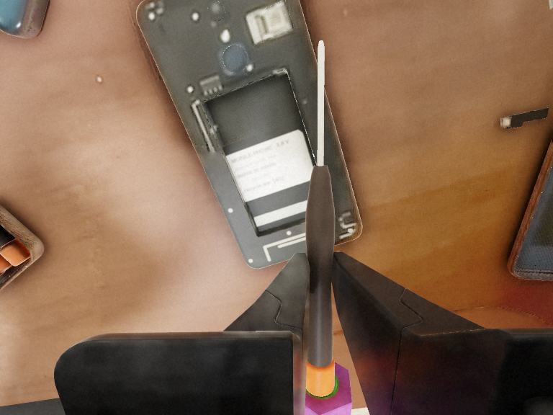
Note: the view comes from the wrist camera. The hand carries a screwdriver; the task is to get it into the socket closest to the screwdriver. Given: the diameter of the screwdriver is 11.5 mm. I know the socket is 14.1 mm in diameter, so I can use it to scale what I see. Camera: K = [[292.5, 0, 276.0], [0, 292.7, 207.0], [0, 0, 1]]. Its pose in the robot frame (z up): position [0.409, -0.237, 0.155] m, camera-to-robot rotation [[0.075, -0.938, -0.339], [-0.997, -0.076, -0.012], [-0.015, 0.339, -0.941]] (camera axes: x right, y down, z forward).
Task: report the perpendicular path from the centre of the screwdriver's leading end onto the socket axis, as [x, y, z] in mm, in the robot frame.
[0.0, -0.7, -4.1]

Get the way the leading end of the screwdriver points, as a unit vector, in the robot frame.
[-0.98, -0.10, 0.14]

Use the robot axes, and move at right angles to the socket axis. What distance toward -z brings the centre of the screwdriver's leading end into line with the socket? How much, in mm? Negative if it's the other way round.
4.1

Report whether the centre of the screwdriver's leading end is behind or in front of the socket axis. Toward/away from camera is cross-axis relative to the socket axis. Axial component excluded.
In front

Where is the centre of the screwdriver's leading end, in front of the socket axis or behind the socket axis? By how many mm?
In front, 4.1 mm

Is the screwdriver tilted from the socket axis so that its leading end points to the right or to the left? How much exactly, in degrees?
Right, 5°

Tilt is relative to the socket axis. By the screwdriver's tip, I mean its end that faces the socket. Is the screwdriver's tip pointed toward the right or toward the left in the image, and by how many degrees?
Toward the right, 5°

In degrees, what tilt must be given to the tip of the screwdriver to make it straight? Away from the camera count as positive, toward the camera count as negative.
+7°

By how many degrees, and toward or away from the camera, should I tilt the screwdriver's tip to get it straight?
7 degrees, away from the camera.

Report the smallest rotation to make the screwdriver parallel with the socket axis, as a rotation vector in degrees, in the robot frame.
[0, -8, -3]

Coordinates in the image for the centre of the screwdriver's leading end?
[319, 386]

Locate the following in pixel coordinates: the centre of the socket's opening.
[319, 380]

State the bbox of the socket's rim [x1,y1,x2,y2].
[301, 365, 337, 397]

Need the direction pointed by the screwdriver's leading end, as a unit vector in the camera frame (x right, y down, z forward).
[0.03, 0.98, 0.20]

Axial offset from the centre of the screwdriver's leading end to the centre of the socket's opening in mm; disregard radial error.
2.1 mm

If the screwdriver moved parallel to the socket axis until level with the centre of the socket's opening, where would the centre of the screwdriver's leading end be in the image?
[318, 390]
